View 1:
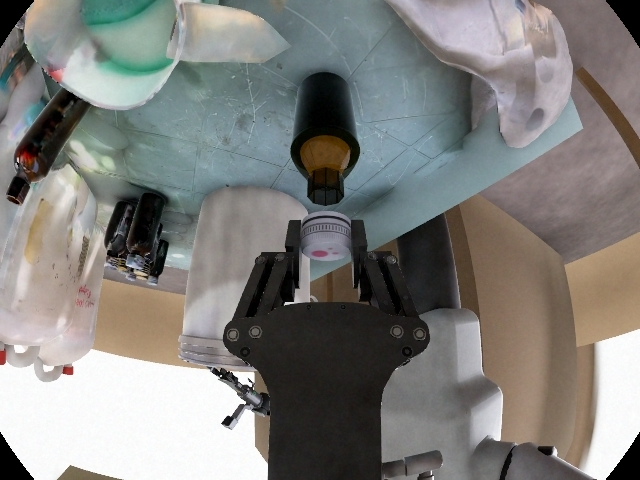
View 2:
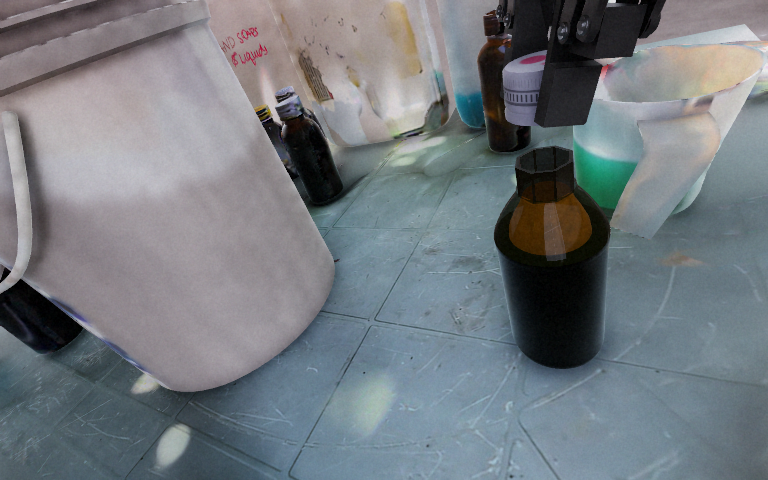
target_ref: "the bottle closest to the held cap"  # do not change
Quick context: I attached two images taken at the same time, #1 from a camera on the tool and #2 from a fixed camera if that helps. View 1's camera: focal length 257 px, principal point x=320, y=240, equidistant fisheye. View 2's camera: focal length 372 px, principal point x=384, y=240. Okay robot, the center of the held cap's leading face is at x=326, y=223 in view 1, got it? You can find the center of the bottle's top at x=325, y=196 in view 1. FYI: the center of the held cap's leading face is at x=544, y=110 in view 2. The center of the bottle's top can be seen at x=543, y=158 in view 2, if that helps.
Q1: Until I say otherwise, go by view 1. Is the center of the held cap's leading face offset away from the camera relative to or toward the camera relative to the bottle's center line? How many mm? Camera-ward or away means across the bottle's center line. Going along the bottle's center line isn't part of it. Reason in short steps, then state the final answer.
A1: View 1: leading end at x=326, y=223, bottle at x=325, y=196
View 2: leading end at x=544, y=110, bottle at x=543, y=158
Let g be the gap along the axis, d the offset away from view 1's camera, and s the offset to the right in view 1
s ≈ 0.2 mm
In view 1 it looks 16.3 mm out along the axis: 0.84 g + 0.54 d = 16.3
In view 2 it looks 1.6 mm across the axis (right is positive): -0.93 d + 0.36 s = 1.6
Solving: g = 20.5 mm, d = -1.6 mm
So: 1.6 mm toward
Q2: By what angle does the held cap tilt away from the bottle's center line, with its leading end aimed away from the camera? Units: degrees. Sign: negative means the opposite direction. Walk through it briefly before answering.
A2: If it were straight, the held cap would be seen about 63° from end-on
It's seen about 61° from end-on
Its rear end leans 63 - 61 = 2° toward the camera, so its leading end points away from the camera
So: 2
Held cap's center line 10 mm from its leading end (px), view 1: x=326, y=238
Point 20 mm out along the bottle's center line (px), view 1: x=326, y=224
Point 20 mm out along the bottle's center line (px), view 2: x=540, y=112
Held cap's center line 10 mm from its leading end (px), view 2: x=544, y=83
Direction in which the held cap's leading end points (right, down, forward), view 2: [0.27, 0.79, 0.56]
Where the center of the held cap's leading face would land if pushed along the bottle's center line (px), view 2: x=548, y=157
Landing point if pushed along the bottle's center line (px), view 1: x=325, y=195
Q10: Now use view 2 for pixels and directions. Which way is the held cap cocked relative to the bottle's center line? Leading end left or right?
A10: Left
